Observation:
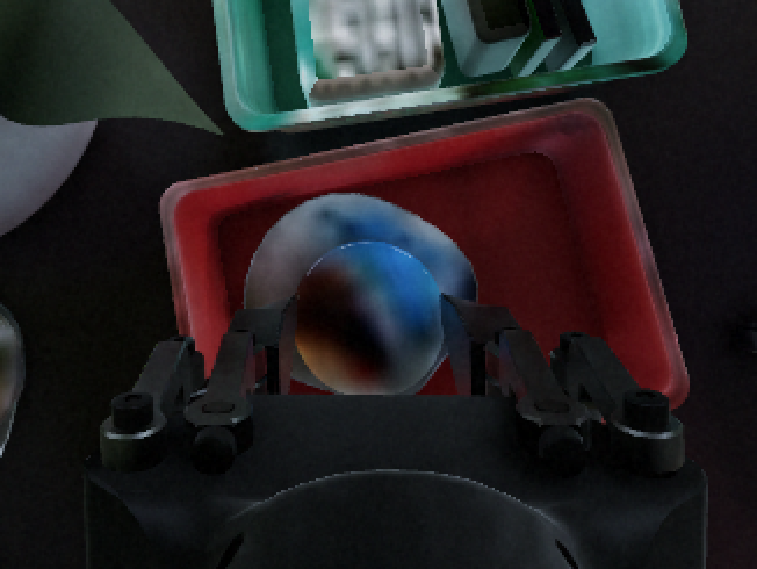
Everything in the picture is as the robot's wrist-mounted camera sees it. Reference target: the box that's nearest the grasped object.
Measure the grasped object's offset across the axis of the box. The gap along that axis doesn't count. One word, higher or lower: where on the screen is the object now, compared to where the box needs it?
lower
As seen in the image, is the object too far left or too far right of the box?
Too far left
